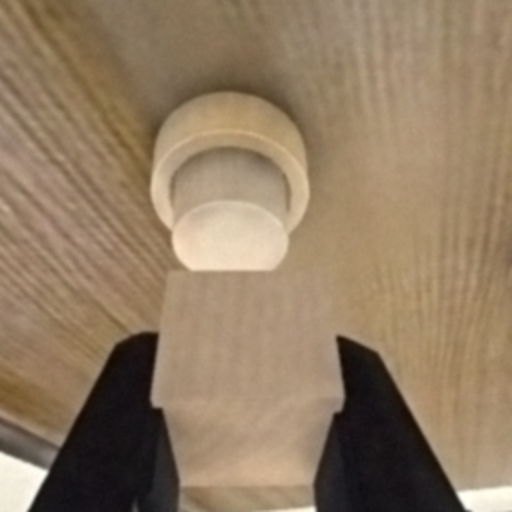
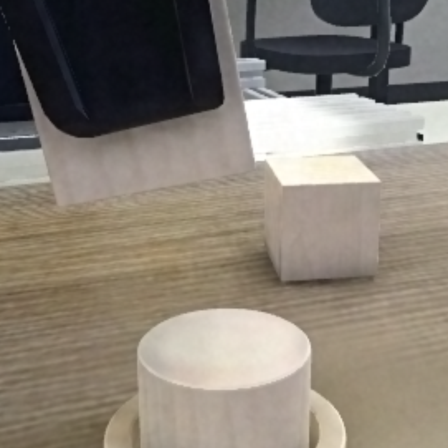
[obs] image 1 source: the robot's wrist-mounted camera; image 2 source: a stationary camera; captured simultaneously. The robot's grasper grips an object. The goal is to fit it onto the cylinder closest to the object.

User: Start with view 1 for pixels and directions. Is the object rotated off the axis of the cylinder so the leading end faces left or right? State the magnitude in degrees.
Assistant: right, 1°
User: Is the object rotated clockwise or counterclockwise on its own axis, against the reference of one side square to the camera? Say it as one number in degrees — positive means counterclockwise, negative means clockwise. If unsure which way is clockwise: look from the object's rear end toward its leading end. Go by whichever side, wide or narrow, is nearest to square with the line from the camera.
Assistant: 0
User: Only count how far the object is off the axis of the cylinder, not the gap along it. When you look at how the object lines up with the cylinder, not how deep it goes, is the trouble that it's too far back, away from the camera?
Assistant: No
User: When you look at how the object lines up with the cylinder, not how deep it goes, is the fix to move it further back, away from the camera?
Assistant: Yes
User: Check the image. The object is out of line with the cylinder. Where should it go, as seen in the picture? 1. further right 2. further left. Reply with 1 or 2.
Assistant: 2
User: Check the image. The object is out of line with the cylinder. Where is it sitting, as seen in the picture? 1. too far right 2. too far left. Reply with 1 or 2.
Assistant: 1
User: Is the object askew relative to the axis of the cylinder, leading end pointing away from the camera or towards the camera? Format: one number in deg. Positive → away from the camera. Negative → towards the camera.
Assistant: 10
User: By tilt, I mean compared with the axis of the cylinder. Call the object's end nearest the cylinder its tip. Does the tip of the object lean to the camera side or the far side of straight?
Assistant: It leans to the far side, by 10°.
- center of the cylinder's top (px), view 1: (230, 246)
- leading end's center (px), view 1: (247, 325)
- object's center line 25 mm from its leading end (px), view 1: (248, 426)
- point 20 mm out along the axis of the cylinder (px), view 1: (230, 312)
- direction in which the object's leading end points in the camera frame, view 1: [-0.02, -0.79, 0.61]
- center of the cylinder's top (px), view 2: (224, 343)
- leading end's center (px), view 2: (162, 163)
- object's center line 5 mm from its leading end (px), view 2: (156, 133)
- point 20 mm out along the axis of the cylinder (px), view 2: (224, 230)
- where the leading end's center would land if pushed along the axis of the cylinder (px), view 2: (167, 334)
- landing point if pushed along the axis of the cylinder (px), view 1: (245, 217)
